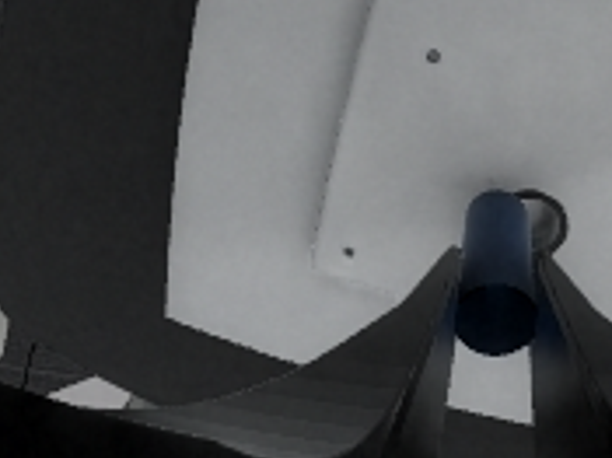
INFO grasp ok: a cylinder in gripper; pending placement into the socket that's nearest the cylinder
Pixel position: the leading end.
(497, 218)
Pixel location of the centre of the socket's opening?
(528, 227)
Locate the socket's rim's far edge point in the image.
(528, 254)
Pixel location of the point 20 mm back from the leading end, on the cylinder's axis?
(496, 252)
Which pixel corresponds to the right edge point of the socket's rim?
(560, 225)
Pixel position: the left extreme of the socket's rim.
(496, 228)
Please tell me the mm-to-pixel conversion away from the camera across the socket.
3.2
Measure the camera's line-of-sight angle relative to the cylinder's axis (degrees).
23
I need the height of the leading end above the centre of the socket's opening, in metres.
0.0058
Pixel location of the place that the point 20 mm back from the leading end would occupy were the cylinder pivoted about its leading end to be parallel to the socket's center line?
(496, 259)
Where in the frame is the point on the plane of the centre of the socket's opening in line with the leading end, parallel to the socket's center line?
(497, 208)
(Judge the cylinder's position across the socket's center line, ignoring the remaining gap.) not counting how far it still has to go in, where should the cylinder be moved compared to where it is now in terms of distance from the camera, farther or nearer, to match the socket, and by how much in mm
farther, 6.2 mm
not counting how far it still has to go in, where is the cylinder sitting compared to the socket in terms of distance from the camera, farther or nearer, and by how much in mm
nearer, 6.2 mm
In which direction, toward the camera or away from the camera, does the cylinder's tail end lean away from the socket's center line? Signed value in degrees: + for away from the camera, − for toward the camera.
-5
